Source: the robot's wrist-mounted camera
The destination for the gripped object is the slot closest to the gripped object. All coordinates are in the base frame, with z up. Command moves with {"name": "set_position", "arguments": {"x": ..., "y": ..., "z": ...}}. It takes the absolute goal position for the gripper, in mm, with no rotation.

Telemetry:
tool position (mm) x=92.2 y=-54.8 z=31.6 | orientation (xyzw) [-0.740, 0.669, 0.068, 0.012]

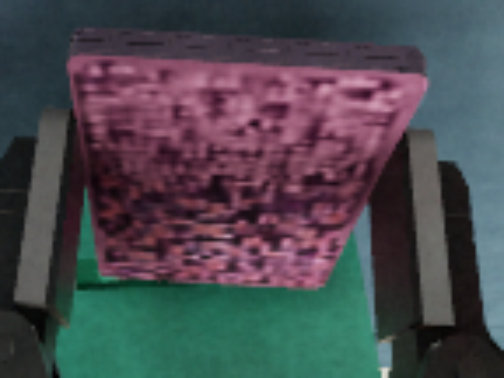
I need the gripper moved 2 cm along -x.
{"name": "set_position", "arguments": {"x": 72.2, "y": -54.8, "z": 31.6}}
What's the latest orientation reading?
[-0.740, 0.669, 0.068, 0.012]
